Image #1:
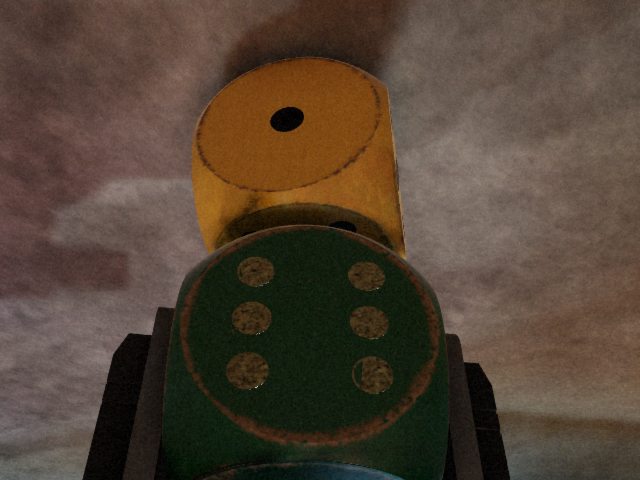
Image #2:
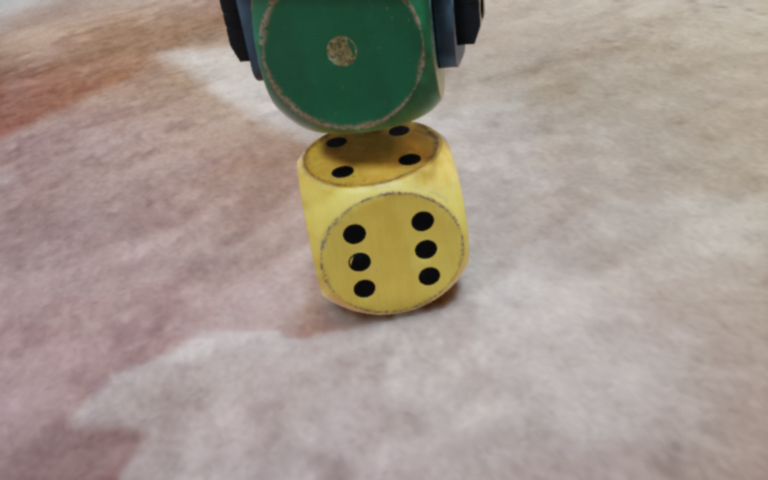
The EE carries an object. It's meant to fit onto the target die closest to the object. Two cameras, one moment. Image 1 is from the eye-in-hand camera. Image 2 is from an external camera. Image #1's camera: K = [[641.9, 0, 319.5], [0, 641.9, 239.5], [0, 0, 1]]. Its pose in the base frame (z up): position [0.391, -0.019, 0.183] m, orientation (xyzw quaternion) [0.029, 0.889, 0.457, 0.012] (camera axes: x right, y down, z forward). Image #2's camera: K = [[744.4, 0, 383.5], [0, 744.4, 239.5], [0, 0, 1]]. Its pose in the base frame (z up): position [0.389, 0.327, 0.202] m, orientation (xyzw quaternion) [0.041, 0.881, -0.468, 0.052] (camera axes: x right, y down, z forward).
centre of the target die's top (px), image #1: [306, 259]
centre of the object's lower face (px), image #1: [305, 290]
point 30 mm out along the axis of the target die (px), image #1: [305, 371]
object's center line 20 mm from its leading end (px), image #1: [304, 366]
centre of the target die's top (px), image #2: [371, 150]
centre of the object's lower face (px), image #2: [367, 107]
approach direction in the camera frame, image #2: [0.13, 0.82, 0.56]
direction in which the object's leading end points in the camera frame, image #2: [0.13, 0.87, 0.48]
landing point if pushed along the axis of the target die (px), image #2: [372, 142]
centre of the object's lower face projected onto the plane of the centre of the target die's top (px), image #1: [306, 246]

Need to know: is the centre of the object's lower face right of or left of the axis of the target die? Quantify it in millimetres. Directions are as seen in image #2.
0.7 mm right

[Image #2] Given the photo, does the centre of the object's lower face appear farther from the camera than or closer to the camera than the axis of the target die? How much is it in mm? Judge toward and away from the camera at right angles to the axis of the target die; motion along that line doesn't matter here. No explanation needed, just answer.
5.6 mm farther

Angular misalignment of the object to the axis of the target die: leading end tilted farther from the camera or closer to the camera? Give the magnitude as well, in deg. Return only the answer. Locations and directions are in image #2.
5 degrees closer

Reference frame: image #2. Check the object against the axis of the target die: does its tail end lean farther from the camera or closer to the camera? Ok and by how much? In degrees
5 degrees farther
